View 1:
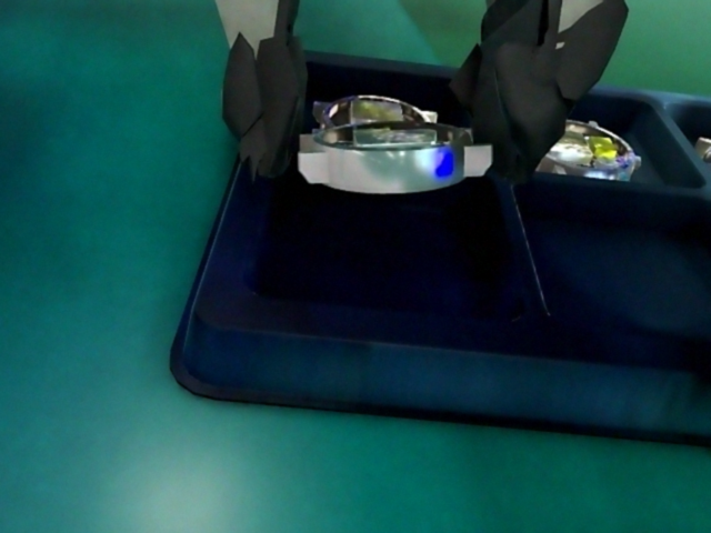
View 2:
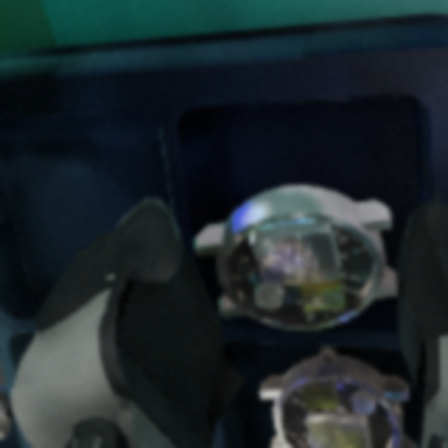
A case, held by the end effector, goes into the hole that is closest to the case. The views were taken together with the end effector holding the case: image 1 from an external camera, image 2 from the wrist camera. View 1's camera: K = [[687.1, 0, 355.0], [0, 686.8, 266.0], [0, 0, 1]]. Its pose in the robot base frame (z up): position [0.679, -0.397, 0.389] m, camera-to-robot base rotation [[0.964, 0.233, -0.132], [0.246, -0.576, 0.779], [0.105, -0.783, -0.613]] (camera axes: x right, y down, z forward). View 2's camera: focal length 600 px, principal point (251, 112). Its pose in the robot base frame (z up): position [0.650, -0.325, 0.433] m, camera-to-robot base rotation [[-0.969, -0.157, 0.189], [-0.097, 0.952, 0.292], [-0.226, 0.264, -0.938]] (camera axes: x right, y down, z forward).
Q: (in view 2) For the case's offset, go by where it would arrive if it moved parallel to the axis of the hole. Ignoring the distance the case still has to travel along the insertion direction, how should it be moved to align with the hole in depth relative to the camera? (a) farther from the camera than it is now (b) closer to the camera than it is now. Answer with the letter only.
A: a

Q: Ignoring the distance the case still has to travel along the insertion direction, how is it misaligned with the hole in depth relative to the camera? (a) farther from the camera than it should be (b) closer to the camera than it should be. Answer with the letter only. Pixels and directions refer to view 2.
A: b

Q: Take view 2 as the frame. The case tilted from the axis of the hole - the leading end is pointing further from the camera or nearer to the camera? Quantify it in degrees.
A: 13 degrees nearer

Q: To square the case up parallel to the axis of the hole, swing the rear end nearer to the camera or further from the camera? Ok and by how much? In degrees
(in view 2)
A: 13 degrees nearer

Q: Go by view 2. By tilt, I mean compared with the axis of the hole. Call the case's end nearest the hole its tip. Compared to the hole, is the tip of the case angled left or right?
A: Left.

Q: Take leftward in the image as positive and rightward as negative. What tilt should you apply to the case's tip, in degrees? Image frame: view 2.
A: -14°
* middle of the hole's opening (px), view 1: (385, 224)
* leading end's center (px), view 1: (391, 176)
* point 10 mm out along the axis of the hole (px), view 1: (390, 190)
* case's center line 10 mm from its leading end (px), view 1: (390, 133)
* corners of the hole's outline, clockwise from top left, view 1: (276, 150), (491, 174), (528, 323), (240, 294)
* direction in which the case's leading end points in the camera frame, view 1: [0.03, 0.93, 0.36]
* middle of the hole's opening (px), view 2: (306, 221)
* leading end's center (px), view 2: (299, 244)
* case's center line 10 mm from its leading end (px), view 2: (300, 276)
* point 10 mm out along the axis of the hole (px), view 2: (300, 239)
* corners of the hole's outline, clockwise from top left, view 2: (174, 108), (427, 94), (438, 334), (207, 325)
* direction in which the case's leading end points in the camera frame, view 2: [0.05, -0.52, 0.86]
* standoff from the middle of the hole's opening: 14.7 mm
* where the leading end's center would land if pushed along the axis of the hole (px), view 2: (308, 216)
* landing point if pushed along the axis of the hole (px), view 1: (383, 227)
